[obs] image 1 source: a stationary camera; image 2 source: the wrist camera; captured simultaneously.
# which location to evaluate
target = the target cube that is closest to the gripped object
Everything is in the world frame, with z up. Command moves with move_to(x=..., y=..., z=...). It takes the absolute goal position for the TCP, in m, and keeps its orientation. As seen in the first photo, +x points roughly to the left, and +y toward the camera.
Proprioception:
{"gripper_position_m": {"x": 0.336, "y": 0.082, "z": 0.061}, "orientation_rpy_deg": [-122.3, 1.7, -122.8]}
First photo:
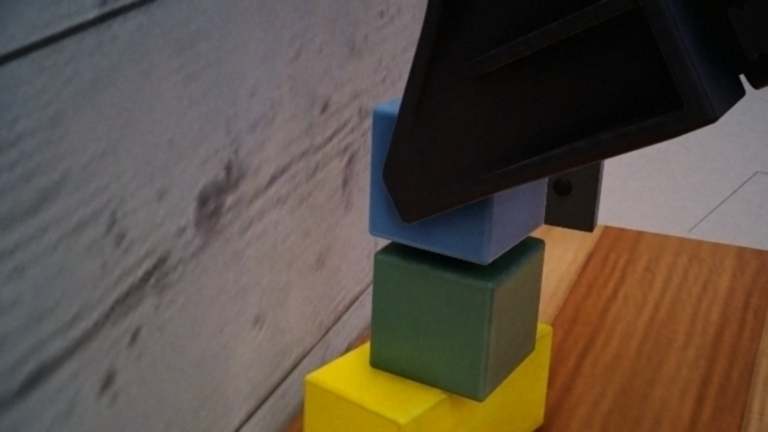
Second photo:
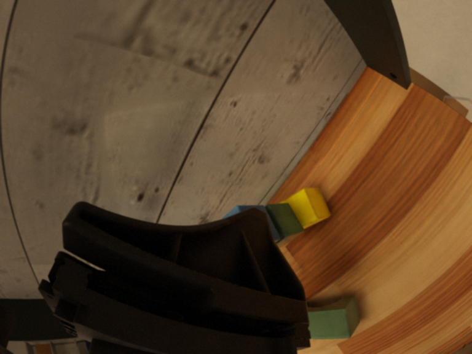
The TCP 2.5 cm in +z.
move_to(x=0.336, y=0.082, z=0.086)

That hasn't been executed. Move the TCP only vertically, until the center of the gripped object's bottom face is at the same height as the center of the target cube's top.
move_to(x=0.336, y=0.082, z=0.057)
